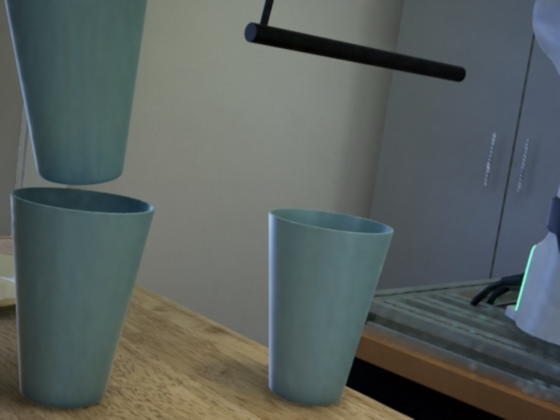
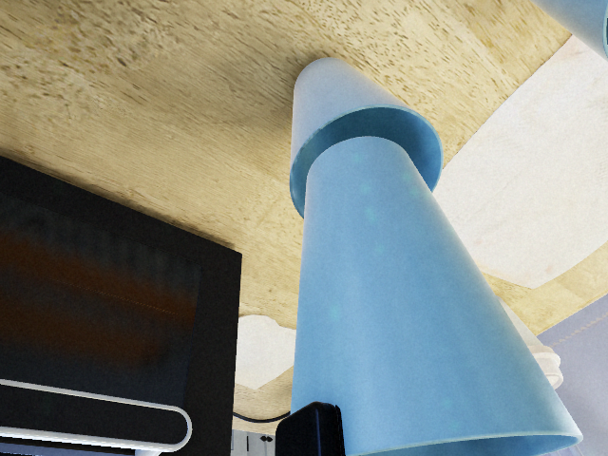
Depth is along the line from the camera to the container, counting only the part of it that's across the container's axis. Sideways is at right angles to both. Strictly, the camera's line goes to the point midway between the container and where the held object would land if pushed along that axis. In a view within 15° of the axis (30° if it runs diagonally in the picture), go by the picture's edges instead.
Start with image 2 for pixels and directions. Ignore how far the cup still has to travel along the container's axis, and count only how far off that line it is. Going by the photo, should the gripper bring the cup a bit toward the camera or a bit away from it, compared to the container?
A bit away from the camera, 16 mm.
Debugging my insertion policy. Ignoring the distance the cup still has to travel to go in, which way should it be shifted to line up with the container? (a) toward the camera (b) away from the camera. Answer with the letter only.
b
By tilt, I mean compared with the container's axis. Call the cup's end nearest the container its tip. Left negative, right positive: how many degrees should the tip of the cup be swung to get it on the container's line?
-7°
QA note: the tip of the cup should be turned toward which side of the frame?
Left
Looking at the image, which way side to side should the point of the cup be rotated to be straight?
Left
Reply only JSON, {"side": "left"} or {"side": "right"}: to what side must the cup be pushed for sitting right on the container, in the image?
{"side": "right"}
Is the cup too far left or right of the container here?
left
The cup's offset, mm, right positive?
-3 mm
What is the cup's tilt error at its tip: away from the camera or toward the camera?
The tip is off by 9° toward the camera.
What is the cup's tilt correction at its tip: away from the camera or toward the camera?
The tip needs 9° away from the camera.
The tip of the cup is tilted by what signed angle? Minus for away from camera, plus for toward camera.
+9°
